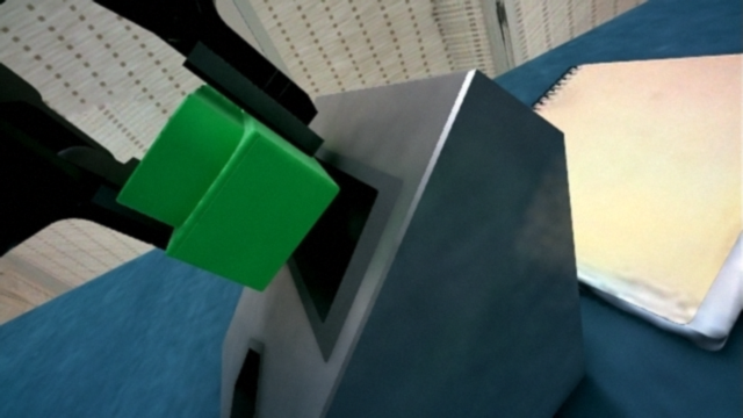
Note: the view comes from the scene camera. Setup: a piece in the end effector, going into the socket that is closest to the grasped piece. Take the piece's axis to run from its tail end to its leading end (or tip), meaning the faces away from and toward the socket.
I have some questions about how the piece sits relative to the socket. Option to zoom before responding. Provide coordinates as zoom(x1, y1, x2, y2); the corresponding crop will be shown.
zoom(110, 18, 510, 418)
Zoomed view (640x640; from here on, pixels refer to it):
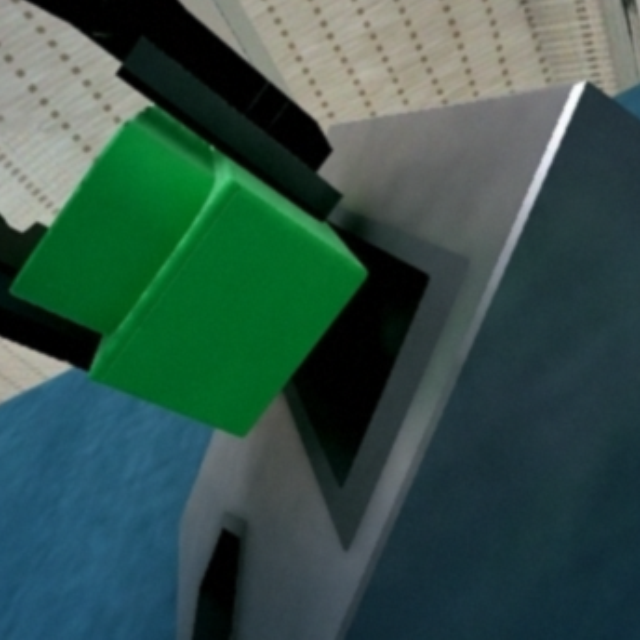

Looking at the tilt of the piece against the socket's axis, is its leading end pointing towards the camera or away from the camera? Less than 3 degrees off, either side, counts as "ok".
away

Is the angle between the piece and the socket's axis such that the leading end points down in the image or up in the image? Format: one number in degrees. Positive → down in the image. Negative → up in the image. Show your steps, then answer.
Leading end at (276, 282)
30 mm back along its center line: (127, 193)
If it were straight, that would be at (109, 229)
The difference has a component of 38.3 px up in the image
At about 5.81 px/mm, that's 38.3 / 5.81 = 6.6 mm
Its tail end leans asin(6.6 / 30) = 13° that way, so its leading end points down in the image
So: +13

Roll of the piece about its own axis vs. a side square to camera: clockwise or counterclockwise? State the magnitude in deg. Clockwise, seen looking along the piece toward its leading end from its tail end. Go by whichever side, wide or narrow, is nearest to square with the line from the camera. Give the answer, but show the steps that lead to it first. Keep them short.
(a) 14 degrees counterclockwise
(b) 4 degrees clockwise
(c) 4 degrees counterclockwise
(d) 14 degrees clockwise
Across its leading end, its midline runs from (231, 344) to (324, 219)
Square to the camera, that would run from (233, 351) to (318, 216)
So it's rolled about 14° clockwise
So: d

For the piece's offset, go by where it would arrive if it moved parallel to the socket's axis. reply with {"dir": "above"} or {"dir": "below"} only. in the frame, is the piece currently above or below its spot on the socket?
{"dir": "above"}

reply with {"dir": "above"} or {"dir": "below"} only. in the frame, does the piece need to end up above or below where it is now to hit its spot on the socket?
{"dir": "below"}

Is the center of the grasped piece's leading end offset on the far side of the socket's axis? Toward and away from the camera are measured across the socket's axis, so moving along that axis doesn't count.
yes

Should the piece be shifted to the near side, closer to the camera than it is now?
Yes

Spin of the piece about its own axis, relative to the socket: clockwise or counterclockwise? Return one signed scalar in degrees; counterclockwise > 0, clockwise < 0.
-7

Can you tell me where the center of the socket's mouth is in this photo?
(328, 317)

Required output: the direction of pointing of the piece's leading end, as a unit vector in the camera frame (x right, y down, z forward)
[0.70, 0.48, 0.53]

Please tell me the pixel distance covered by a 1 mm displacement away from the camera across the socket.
1.7

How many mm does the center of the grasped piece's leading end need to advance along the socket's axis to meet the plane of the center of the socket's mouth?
9.2 mm

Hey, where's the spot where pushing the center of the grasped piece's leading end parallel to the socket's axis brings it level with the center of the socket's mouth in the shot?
(319, 296)

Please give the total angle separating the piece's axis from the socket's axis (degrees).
14 degrees
